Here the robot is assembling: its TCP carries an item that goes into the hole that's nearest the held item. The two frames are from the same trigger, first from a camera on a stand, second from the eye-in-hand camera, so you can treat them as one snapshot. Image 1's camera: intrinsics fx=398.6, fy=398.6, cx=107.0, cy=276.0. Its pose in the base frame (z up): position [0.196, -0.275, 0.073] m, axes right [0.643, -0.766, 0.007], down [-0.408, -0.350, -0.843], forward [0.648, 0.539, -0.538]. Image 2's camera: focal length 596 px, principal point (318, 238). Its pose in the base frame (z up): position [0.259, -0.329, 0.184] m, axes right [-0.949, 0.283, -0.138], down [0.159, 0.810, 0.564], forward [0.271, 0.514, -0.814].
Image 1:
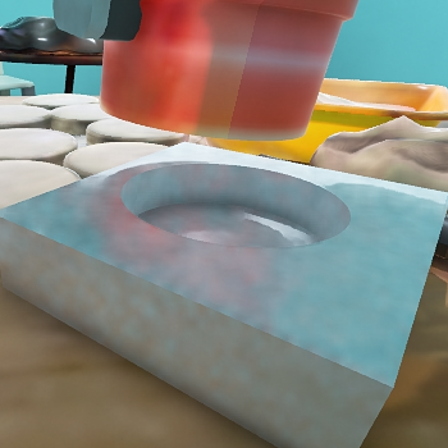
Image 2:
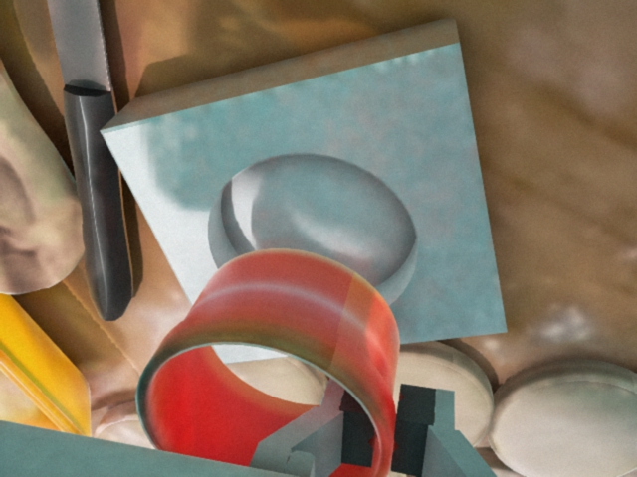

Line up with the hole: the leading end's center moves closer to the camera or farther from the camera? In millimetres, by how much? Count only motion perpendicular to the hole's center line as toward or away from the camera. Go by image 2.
18.7 mm closer
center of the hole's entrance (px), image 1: (229, 196)
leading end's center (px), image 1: (199, 115)
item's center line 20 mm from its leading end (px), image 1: (213, 45)
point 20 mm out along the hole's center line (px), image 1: (240, 131)
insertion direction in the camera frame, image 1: [-0.01, 0.84, 0.54]
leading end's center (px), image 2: (296, 334)
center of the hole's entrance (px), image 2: (310, 248)
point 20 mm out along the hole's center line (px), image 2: (300, 286)
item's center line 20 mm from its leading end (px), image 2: (280, 380)
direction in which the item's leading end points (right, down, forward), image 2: [0.21, -0.53, 0.82]
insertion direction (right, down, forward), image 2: [0.14, -0.56, 0.81]
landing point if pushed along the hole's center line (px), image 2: (306, 292)
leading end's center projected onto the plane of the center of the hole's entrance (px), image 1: (191, 178)
